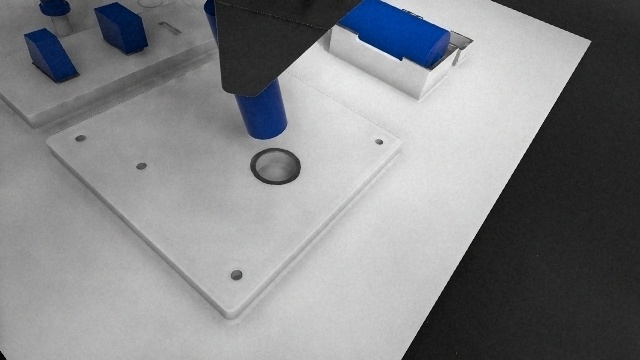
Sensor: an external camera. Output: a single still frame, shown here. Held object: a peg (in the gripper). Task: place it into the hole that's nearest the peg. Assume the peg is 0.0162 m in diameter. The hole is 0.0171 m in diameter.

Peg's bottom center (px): (267, 125)
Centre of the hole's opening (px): (276, 165)
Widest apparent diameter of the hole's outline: 41 px
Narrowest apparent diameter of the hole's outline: 30 px
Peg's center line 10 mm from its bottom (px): (261, 105)
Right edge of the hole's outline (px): (296, 166)
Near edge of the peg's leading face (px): (266, 140)
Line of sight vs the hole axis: 42°
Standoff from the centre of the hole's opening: 19 mm
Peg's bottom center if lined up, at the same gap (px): (277, 133)
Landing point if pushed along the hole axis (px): (266, 158)
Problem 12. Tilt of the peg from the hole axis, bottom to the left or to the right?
Right
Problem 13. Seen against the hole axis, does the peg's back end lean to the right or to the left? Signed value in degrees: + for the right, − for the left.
-13
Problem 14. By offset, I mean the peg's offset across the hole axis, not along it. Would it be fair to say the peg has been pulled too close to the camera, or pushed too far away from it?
pushed
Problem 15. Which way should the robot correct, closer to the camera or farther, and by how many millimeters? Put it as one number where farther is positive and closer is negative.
-4 mm
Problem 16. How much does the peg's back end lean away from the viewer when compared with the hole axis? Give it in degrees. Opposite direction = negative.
-2
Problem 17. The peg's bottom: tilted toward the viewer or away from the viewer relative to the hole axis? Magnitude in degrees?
2° away
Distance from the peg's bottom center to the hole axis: 6 mm
